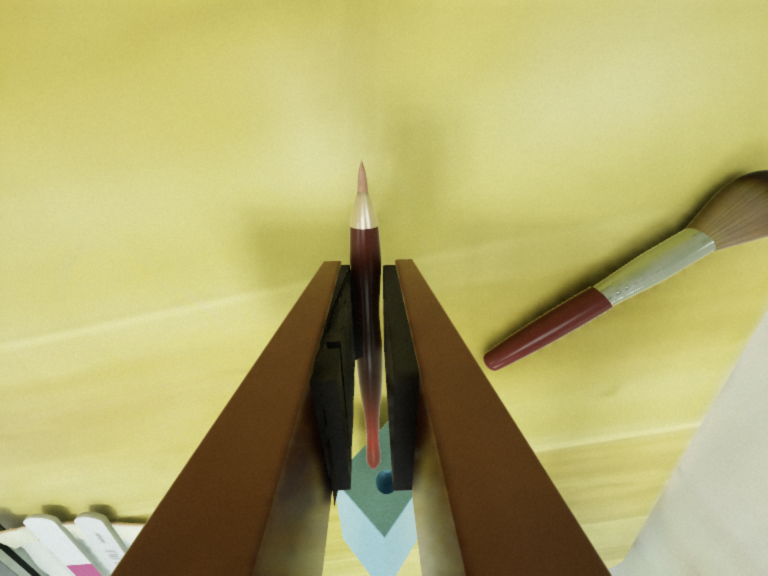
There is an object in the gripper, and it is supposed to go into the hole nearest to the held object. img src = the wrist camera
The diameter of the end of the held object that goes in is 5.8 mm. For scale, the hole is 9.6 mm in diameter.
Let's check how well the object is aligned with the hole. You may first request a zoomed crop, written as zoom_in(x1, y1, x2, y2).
zoom_in(280, 410, 410, 540)
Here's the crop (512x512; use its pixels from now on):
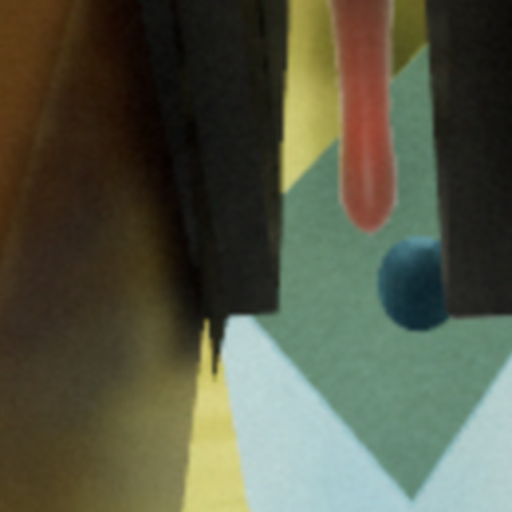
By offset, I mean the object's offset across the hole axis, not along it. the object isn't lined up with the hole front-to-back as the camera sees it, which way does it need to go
back, away from the camera
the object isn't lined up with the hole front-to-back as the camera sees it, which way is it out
forward, toward the camera
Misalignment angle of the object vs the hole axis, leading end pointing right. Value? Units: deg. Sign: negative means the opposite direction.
0
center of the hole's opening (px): [419, 282]
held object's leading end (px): [370, 230]
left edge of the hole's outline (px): [376, 283]
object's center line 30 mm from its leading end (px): [362, 40]
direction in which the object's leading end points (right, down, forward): [0.01, 0.88, 0.48]
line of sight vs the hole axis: 26°
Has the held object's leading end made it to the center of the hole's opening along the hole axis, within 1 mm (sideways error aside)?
no
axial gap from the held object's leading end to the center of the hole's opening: 19 mm
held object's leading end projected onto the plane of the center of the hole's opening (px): [374, 327]
